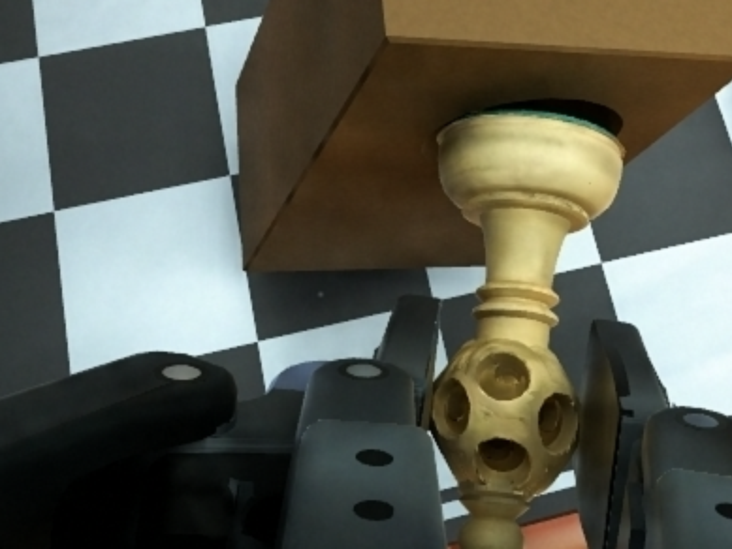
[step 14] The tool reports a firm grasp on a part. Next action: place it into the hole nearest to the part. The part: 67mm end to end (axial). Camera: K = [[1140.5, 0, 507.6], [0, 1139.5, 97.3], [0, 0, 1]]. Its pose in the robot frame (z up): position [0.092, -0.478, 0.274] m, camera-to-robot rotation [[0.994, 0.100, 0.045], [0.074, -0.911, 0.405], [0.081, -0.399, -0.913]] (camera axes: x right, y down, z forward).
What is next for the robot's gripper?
Swing the part's tail end 13° right, pivoting on its leading end. Shift the part 8.7 mm away from the camera. Then slide it straight in.

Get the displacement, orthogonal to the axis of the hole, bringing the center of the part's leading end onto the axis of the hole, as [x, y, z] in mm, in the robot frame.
[0.0, 0.0, -8.8]

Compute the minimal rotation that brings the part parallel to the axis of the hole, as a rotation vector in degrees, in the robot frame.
[-1, 0, 12]

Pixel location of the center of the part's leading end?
[531, 141]

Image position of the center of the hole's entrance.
[523, 139]

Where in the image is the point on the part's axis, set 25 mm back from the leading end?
[517, 299]

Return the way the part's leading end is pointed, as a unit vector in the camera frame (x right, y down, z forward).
[0.09, -0.92, 0.38]

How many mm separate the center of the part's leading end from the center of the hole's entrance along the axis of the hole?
3.8 mm

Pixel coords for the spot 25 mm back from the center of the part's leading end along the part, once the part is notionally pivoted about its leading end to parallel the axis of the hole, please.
[554, 298]

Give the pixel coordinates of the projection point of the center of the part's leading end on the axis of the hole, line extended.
[526, 161]

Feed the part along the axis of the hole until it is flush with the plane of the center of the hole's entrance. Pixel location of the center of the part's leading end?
[528, 119]
